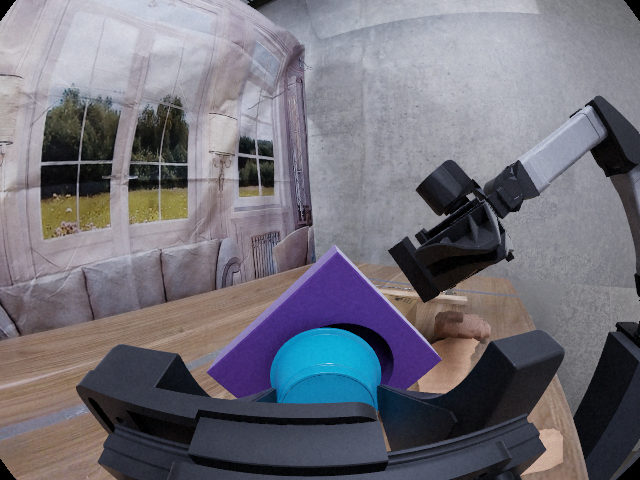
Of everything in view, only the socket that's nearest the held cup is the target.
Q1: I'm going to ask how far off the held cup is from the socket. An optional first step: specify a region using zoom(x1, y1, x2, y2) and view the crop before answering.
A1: zoom(180, 220, 440, 480)
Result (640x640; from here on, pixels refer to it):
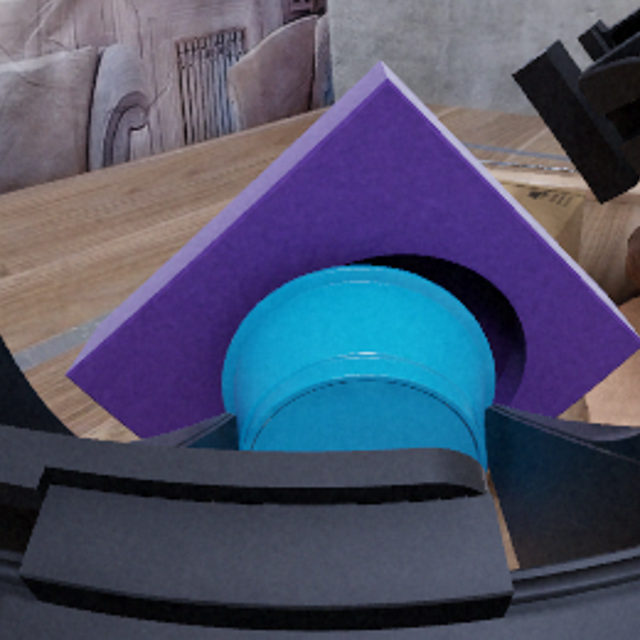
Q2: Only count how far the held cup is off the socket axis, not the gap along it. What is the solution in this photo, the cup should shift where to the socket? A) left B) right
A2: B
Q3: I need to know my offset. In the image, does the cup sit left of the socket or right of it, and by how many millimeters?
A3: Left of it, 11 mm
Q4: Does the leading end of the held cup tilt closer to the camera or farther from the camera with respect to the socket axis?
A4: Farther
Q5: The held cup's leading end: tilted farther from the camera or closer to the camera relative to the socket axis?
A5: Farther
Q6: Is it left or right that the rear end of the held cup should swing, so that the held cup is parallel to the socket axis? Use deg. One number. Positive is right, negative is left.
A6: -1
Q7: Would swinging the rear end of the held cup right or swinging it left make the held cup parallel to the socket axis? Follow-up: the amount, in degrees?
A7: Left, 1°
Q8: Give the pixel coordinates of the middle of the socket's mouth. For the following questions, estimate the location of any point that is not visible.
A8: x=397, y=370
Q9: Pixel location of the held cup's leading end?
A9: x=359, y=389
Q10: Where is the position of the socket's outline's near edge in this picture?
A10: x=389, y=254
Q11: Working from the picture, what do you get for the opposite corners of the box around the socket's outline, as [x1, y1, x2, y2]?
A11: [265, 254, 525, 464]
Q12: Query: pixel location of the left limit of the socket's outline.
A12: x=266, y=378
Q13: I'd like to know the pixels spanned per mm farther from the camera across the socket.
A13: 2.7
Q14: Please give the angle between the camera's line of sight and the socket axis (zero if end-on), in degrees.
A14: 35°
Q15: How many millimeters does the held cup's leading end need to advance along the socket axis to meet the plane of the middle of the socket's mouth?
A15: 9 mm
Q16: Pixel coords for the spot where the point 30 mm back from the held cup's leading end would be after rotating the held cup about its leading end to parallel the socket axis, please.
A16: x=361, y=459
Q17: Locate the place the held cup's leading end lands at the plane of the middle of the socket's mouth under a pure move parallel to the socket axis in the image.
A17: x=358, y=372
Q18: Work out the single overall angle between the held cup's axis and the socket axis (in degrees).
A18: 7°
